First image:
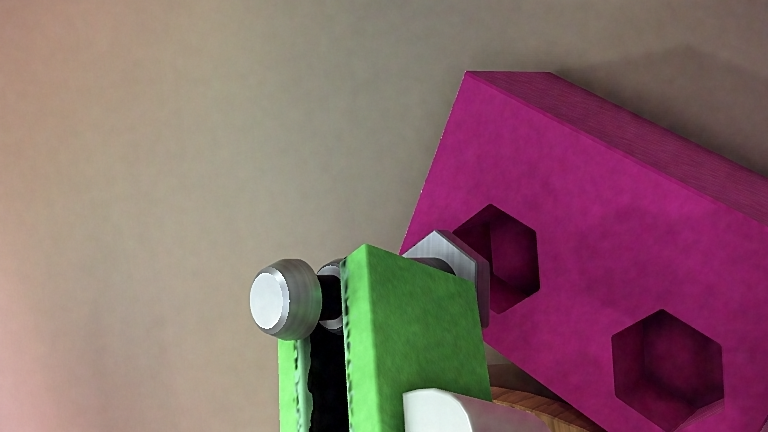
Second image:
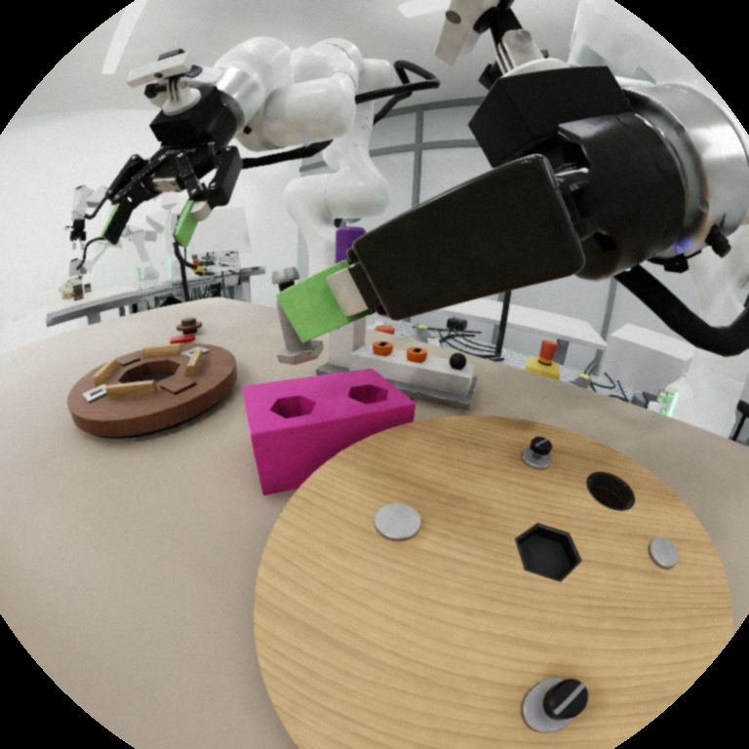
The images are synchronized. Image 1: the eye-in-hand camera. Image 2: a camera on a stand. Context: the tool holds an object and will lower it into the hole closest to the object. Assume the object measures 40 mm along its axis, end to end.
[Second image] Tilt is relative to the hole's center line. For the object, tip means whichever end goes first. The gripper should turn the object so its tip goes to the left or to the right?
So the tip goes to the left.
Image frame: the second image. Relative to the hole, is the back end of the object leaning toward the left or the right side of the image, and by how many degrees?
Toward the left side, 11 degrees
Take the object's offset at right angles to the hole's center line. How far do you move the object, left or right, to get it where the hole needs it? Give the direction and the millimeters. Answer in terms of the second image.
5.2 mm left
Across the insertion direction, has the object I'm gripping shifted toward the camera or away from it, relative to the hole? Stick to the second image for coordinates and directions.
It has shifted away from the camera.
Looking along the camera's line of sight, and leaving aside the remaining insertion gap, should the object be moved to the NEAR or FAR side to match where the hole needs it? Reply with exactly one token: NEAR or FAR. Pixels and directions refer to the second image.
NEAR
